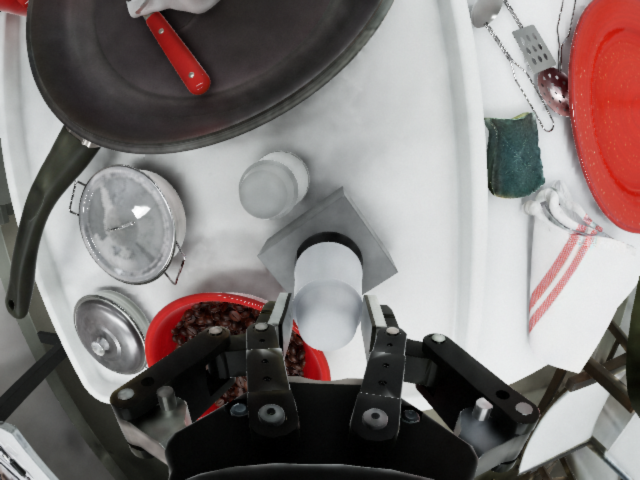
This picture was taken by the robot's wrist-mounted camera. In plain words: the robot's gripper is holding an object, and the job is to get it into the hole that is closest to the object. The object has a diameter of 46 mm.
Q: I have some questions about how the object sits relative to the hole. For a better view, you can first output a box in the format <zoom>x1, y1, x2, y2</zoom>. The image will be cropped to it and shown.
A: <zoom>220, 210, 390, 380</zoom>
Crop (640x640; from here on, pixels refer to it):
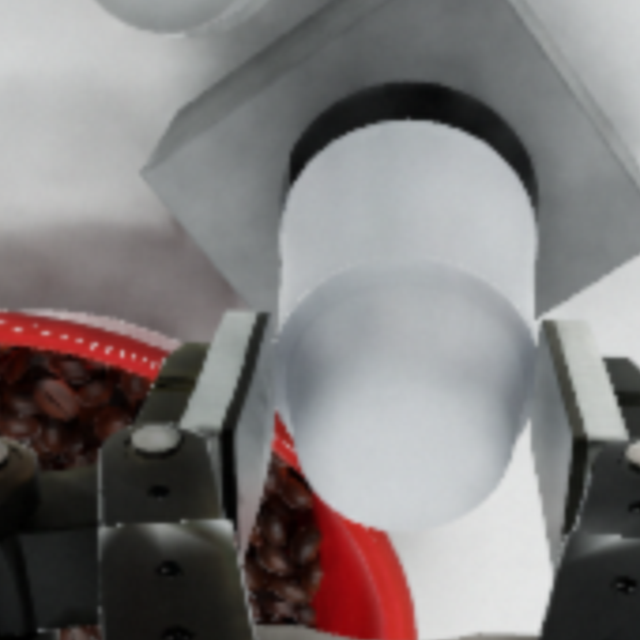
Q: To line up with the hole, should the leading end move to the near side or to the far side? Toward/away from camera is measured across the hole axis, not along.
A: Near side
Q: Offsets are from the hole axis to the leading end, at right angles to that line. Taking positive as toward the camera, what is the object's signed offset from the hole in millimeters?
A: -2.9 mm
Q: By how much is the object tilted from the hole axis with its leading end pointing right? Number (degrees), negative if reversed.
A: -0.5
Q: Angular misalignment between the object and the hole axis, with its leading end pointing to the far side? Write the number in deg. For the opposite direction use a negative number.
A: -0.1
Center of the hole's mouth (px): x=409, y=205
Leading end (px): x=408, y=239
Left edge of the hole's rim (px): x=280, y=201
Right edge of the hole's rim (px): x=538, y=209
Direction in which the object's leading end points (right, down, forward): [0.03, -0.31, 0.95]
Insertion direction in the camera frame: [0.04, -0.31, 0.95]
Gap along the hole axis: 9.2 mm
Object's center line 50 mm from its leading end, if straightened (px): x=403, y=379
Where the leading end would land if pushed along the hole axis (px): x=408, y=220
